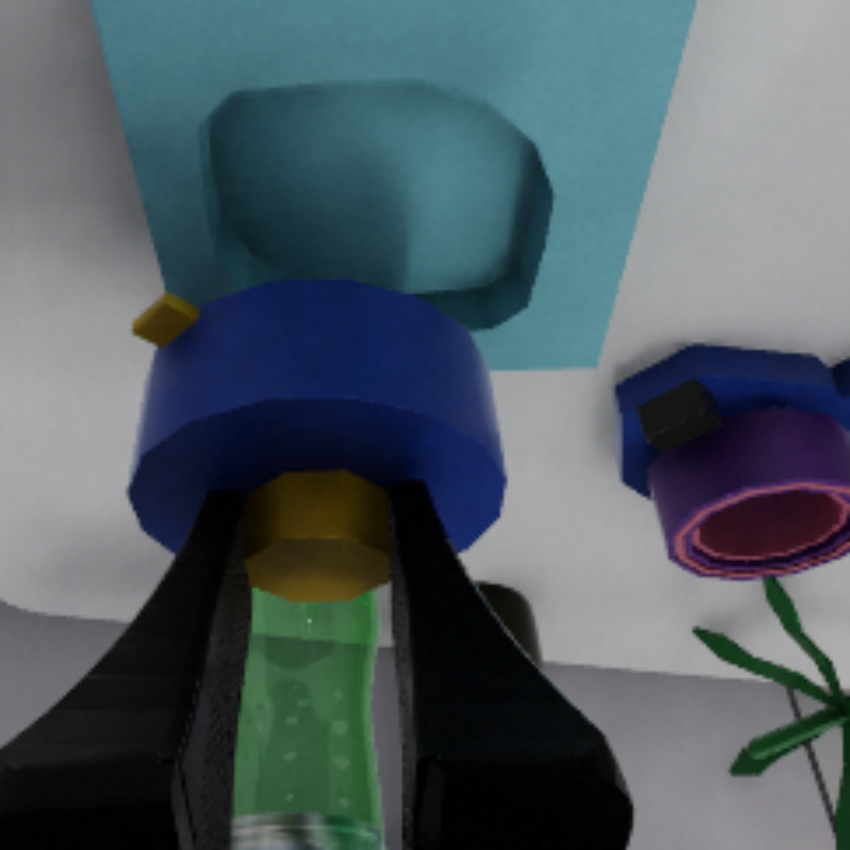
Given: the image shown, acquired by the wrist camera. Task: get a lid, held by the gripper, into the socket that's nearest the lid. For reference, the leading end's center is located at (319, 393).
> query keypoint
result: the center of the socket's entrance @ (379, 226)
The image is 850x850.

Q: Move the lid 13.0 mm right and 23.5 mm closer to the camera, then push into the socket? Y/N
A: Yes. It's already straight, so go ahead.
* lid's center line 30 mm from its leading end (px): (318, 524)
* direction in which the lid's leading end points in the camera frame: [-0.02, -0.74, 0.67]
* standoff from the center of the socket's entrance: 26.2 mm
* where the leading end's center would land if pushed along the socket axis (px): (321, 302)
